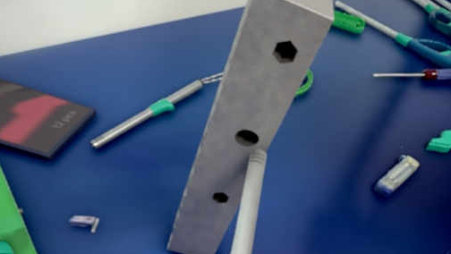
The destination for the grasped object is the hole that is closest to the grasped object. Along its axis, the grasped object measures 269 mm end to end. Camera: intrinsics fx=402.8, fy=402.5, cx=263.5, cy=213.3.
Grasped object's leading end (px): (259, 153)
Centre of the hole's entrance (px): (247, 138)
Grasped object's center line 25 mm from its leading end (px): (253, 190)
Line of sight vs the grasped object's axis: 43°
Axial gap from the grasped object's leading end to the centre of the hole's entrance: 3 mm
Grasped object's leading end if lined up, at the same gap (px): (246, 141)
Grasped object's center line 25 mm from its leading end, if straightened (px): (254, 189)
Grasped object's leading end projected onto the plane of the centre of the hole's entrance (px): (259, 149)
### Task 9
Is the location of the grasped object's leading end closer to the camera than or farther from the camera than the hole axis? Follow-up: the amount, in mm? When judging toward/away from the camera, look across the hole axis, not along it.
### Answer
6 mm farther
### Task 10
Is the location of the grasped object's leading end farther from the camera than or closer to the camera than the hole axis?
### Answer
Farther
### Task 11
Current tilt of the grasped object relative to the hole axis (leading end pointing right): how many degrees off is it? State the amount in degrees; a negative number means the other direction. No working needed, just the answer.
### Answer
1
